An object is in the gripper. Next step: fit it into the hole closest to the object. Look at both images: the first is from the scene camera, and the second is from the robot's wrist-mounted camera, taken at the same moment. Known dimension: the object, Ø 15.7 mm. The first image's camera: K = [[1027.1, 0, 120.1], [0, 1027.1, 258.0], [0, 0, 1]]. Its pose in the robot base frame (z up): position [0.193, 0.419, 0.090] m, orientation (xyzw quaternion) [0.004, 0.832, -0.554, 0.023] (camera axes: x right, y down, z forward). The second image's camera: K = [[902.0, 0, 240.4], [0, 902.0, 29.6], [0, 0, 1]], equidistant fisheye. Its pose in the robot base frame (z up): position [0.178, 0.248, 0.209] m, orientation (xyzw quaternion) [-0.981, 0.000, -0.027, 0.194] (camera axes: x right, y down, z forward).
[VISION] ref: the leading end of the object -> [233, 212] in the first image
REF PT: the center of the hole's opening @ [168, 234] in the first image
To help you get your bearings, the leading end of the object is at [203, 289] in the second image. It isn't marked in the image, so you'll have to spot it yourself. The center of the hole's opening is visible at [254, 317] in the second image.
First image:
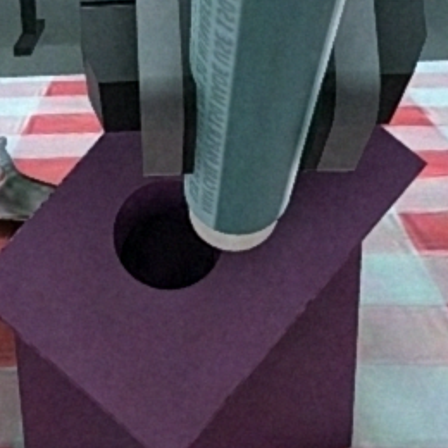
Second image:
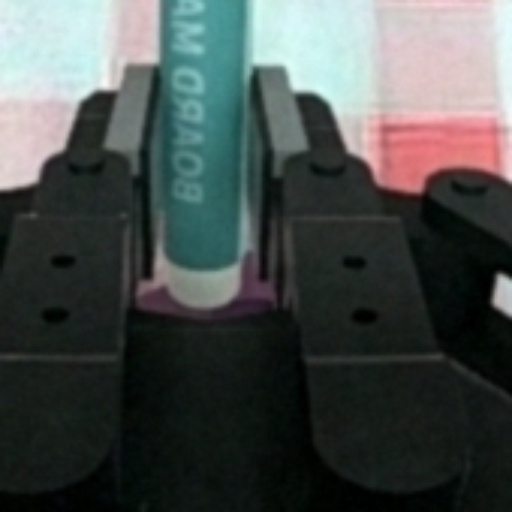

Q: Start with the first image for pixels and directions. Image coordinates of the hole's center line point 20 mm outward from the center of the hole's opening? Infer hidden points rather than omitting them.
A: [169, 215]
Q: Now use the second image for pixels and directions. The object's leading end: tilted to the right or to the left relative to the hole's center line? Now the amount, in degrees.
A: 0 deg
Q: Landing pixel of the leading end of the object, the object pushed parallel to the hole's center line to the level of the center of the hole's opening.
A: [203, 322]
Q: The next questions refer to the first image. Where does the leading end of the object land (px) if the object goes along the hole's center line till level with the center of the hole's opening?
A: [230, 219]
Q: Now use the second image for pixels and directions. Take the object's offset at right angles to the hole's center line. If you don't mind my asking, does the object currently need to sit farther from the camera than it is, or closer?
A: farther
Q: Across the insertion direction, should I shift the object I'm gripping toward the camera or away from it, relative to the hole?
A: I should shift it away from the camera.
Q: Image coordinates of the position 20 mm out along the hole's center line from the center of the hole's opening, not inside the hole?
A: [257, 223]
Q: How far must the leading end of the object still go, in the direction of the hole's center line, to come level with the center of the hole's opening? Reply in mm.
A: 7.1 mm
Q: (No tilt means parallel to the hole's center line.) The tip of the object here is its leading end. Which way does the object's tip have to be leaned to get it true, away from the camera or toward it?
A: Toward
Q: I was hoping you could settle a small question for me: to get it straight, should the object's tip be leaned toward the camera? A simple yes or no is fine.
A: Yes
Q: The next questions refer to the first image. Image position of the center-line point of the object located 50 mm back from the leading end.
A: [260, 39]
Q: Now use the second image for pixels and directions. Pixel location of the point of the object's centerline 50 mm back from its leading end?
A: [205, 49]
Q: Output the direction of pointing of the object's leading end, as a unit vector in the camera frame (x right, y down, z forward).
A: [-0.03, 0.94, 0.35]
